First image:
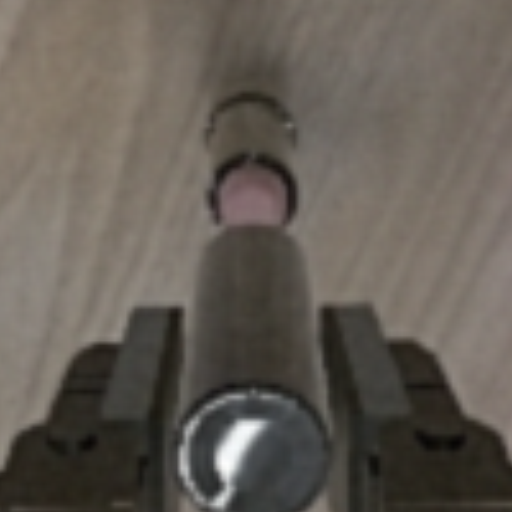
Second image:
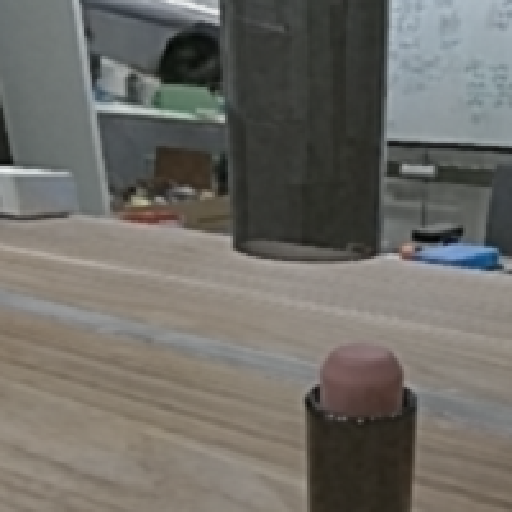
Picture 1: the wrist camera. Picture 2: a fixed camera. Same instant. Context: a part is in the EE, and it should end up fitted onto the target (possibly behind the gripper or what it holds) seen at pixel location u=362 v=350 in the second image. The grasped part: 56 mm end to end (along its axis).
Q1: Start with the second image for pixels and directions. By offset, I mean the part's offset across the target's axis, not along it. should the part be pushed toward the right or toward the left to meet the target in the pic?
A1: toward the right
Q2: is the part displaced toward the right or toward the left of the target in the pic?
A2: toward the left
